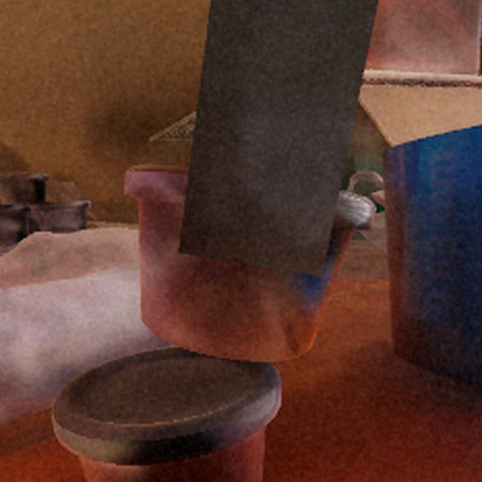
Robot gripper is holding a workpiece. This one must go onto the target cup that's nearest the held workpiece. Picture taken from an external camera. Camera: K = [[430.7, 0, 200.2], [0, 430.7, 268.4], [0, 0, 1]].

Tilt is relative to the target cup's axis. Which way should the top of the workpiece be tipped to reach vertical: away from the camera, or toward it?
away
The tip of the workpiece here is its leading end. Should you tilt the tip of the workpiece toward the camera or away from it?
toward
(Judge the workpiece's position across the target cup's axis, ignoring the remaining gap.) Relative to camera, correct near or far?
Far
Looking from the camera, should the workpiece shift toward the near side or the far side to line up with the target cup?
Far side
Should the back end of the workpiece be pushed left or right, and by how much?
Left, 14°
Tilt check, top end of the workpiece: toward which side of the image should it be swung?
Left
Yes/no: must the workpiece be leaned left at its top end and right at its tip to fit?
yes
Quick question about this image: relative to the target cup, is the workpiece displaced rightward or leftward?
It's displaced rightward.
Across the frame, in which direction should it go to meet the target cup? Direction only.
left
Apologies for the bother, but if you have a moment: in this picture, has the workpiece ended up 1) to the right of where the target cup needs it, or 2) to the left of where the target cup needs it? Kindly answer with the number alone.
1
